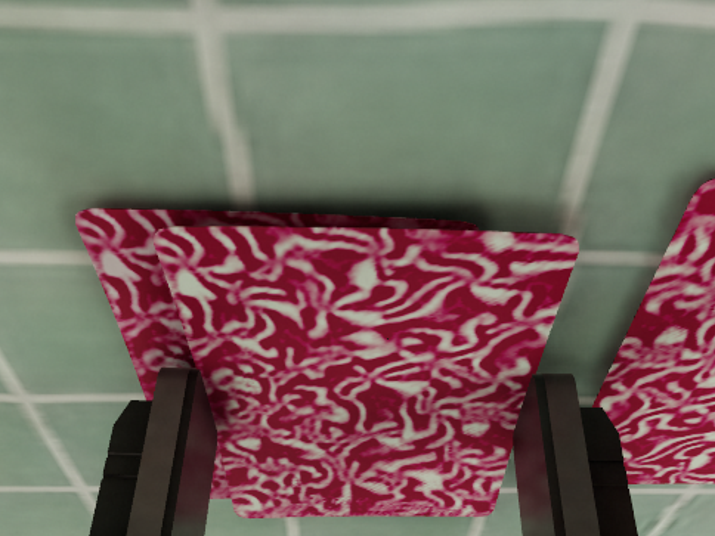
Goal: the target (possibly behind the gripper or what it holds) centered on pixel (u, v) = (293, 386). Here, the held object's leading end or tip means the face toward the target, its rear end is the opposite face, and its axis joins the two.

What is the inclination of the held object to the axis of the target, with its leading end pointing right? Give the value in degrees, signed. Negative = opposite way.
+0.5

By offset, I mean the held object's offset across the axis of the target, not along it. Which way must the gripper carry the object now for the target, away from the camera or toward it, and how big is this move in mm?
Away from the camera, 3.3 mm.

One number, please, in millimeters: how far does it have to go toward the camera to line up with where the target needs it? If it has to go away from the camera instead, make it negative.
-3.3 mm

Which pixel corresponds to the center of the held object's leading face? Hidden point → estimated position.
[365, 398]

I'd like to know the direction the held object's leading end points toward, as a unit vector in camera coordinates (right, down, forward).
[0.02, -0.87, 0.50]

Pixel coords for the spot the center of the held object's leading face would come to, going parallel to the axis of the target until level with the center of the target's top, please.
[365, 377]
